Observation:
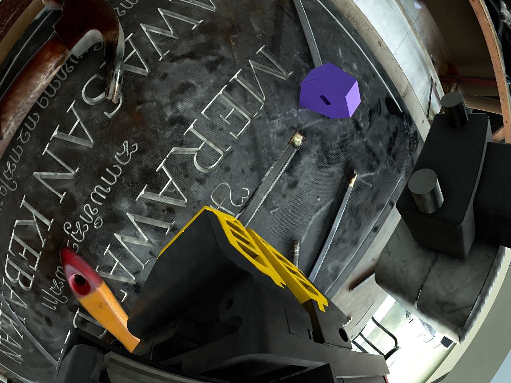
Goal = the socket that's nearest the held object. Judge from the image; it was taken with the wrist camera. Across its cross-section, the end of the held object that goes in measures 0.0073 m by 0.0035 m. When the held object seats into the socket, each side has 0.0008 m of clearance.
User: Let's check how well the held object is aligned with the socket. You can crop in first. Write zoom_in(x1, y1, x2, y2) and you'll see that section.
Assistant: zoom_in(270, 80, 380, 190)
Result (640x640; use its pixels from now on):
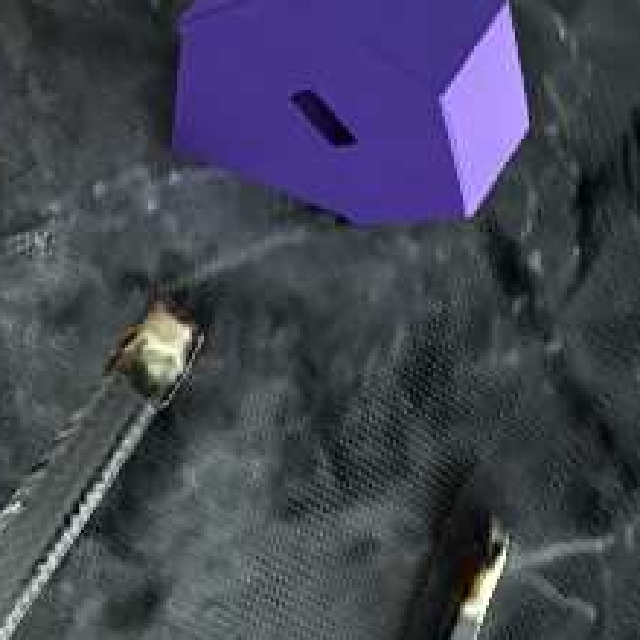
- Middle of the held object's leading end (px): [183, 314]
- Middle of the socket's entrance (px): [322, 118]
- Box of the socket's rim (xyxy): [285, 88, 359, 147]
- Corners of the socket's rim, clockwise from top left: [285, 94], [312, 88], [359, 143], [332, 147]
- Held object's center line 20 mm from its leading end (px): [85, 458]
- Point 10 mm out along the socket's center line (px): [279, 177]
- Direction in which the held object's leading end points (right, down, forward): [0.56, -0.81, 0.19]
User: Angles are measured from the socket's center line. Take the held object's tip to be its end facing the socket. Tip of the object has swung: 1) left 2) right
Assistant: 1
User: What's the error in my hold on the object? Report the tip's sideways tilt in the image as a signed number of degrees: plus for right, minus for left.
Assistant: -2°
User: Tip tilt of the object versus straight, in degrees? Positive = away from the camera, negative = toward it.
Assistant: +9°
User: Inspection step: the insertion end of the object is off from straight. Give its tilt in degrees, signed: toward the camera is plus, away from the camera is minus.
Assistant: -9°
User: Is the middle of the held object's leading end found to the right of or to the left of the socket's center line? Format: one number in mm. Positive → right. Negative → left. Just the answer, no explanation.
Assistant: 0.5
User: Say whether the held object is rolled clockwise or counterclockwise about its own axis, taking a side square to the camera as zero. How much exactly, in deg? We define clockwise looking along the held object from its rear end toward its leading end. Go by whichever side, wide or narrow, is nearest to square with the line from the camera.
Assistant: 22° clockwise
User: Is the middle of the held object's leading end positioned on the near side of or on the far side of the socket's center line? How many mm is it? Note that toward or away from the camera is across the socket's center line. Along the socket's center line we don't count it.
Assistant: 4.6 mm to the near side
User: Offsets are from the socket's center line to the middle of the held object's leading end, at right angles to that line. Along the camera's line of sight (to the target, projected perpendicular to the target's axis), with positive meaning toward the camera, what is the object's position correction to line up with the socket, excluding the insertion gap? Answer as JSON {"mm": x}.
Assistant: {"mm": -4.6}
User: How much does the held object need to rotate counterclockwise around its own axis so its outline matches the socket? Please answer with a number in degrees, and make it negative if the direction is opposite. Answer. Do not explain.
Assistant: -3
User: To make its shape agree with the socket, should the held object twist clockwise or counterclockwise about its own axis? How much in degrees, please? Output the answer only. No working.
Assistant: 3° clockwise
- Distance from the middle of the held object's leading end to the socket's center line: 4.6 mm
